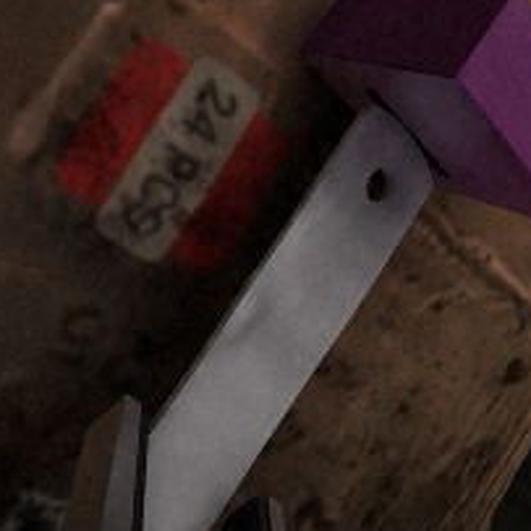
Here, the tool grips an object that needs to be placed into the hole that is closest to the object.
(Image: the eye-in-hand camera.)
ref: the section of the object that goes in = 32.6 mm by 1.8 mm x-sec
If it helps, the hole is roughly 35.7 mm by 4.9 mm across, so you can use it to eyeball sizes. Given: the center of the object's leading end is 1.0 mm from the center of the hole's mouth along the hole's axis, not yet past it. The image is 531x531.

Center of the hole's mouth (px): (409, 135)
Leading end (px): (409, 136)
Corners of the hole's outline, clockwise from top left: (361, 87), (375, 90), (453, 179), (439, 175)
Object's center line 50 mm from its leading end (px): (294, 310)
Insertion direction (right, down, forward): [0.56, -0.79, 0.24]
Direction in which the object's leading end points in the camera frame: [0.53, -0.78, 0.33]
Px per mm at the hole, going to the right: 4.1
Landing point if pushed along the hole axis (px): (412, 133)
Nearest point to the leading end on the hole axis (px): (407, 138)
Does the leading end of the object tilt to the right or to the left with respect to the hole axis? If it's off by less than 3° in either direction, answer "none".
none
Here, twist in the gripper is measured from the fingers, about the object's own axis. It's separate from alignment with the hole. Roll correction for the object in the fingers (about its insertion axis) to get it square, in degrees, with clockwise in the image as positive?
-19°
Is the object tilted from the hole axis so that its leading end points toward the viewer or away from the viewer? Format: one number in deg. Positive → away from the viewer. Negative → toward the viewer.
5
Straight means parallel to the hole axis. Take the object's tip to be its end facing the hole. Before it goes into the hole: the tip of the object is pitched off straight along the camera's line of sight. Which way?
Away from the lens
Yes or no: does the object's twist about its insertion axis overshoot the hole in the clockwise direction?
Yes
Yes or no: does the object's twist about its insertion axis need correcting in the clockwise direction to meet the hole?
No
